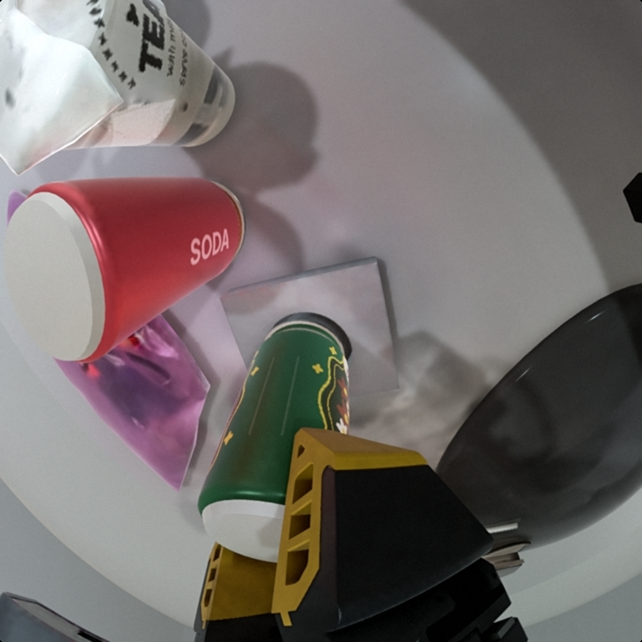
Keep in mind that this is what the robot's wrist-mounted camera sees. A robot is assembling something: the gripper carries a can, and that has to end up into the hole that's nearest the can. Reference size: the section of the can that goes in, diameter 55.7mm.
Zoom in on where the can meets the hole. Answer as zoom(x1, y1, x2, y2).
zoom(140, 282, 500, 642)
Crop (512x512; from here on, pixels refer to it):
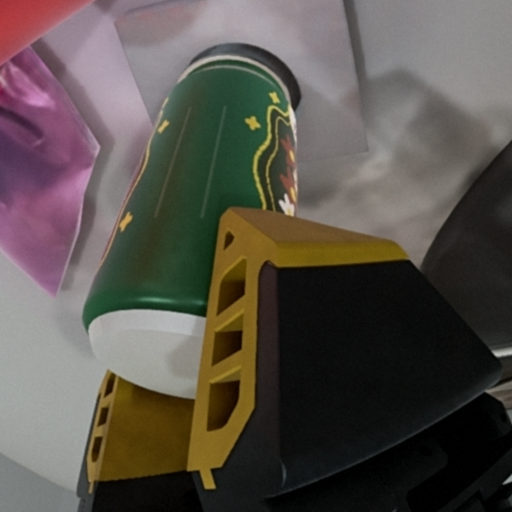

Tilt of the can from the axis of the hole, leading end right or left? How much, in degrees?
Left, 5°

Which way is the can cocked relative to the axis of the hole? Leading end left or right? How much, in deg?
Left, 5°

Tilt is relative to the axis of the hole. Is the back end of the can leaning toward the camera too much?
No

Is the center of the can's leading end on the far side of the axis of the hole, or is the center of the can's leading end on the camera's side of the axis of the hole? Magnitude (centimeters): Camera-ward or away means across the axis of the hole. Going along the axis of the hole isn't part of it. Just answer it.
Far side, 0.1 cm

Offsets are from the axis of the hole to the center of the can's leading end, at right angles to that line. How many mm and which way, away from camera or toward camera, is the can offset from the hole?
1 mm away from the camera.
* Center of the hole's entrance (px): [238, 100]
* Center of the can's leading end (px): [231, 105]
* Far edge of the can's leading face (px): [217, 147]
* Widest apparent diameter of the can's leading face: 117 px
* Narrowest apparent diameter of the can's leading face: 96 px
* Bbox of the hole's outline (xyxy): [178, 42, 301, 152]
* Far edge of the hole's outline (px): [222, 148]
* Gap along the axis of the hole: 0.4 cm
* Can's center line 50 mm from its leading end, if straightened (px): [208, 174]
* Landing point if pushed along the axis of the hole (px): [233, 100]
